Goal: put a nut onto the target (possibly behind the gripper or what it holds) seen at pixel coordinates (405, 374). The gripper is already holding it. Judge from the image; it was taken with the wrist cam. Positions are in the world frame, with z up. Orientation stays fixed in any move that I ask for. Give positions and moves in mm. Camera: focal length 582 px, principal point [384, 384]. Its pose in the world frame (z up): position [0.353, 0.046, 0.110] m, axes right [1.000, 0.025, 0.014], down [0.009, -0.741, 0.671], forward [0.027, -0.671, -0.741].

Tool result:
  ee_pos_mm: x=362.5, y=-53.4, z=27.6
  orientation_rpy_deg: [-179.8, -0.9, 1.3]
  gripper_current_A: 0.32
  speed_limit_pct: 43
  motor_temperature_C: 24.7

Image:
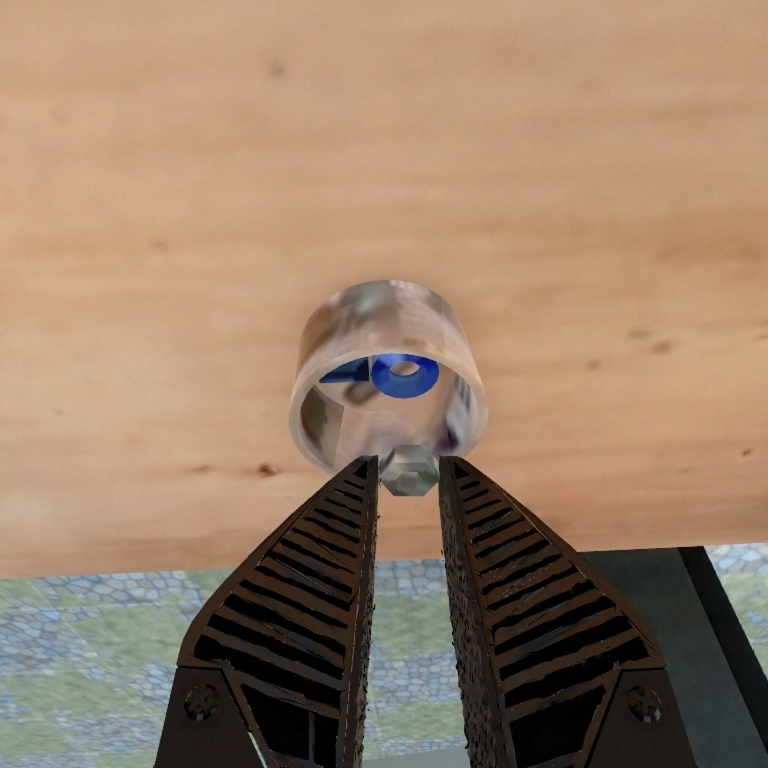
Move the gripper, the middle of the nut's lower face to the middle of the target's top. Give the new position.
x=362.0, y=-44.5, z=8.5
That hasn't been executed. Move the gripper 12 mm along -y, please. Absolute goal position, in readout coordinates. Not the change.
x=362.5, y=-65.4, z=27.6
